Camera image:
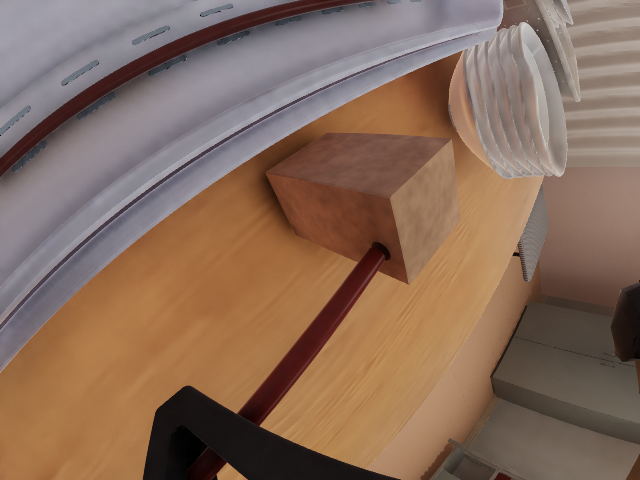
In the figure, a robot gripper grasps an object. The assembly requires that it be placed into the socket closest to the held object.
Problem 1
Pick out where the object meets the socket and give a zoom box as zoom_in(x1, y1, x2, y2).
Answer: zoom_in(320, 230, 420, 330)
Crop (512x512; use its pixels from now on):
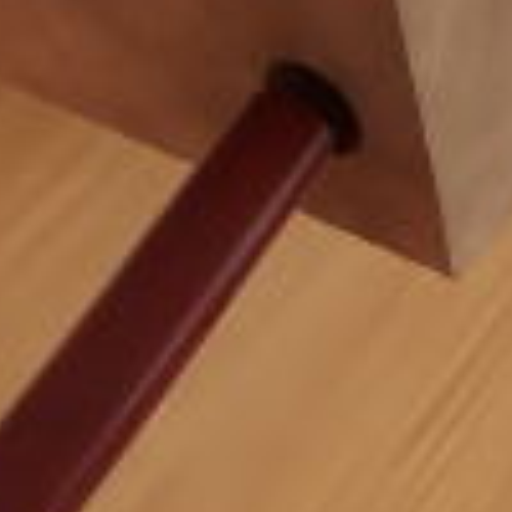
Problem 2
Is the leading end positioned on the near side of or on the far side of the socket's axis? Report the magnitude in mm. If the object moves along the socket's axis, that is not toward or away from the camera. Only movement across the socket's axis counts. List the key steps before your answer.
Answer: Leading end at (289, 127), socket at (311, 108)
Gap along the axis ≈ 2.4 mm
Pushed straight in, it lands at (311, 104)
Its miss has a component of 3.0 px to the near side
Scale that way ≈ 7.89 px/mm
Offset = 3.0 / 7.89 = 0.4 mm
=> 0.4 mm to the near side
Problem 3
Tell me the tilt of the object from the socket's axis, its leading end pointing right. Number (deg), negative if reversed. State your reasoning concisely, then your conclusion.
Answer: Leading end at (289, 127)
20 mm back along its center line: (118, 362)
If it were straight, that would be at (74, 344)
The difference has a component of 42.6 px right
At about 17.5 px/mm, that's 42.6 / 17.5 = 2.4 mm
Its tail end leans asin(2.4 / 20) = 7° that way, so its leading end points left
=> -7
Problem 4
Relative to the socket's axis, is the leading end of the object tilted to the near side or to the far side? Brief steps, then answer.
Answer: If it were straight, the object would be seen about 61° from end-on
It's seen about 54° from end-on
Its tail end leans 61 - 54 = 7° to the near side, so its leading end points to the far side
=> far side
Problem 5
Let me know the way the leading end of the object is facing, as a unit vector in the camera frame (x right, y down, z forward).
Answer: [0.58, -0.63, 0.52]
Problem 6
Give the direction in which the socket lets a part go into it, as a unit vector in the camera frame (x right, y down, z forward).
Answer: [0.69, -0.61, 0.39]
